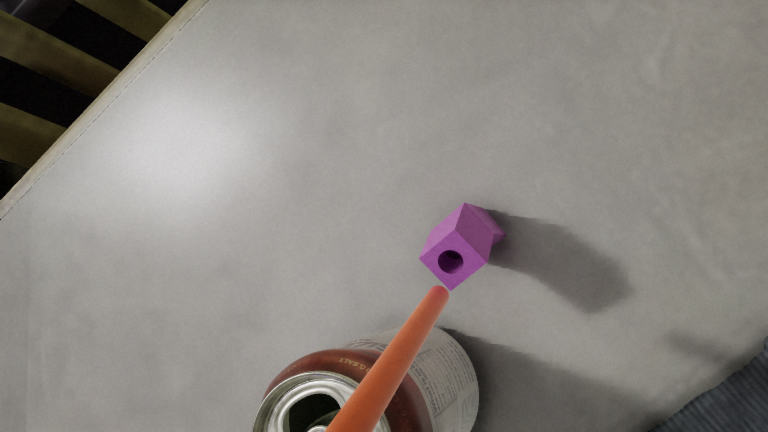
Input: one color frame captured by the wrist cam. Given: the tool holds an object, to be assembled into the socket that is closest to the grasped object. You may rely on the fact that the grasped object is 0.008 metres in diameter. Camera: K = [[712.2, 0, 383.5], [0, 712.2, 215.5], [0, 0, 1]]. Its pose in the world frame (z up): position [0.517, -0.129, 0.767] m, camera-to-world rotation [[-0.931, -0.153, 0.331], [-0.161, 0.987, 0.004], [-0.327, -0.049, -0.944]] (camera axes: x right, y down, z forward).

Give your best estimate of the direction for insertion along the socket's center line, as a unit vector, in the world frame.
[0.15, -0.38, -0.91]
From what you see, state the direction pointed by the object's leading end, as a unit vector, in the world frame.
[0.14, -0.14, -0.98]
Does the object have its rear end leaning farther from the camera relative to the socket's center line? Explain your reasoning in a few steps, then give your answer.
If it were straight, the object would be seen about 28° from end-on
It's seen about 15° from end-on
Its rear end leans 28 - 15 = 13° closer to the camera, so its leading end points farther from the camera
Answer: No
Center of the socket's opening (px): (450, 261)
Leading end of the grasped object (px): (438, 295)
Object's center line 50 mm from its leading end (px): (415, 331)
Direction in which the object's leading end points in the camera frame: [0.22, -0.11, 0.97]
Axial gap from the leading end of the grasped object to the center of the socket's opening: 31.2 mm
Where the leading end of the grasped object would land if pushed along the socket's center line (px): (450, 261)
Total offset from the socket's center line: 0.3 mm
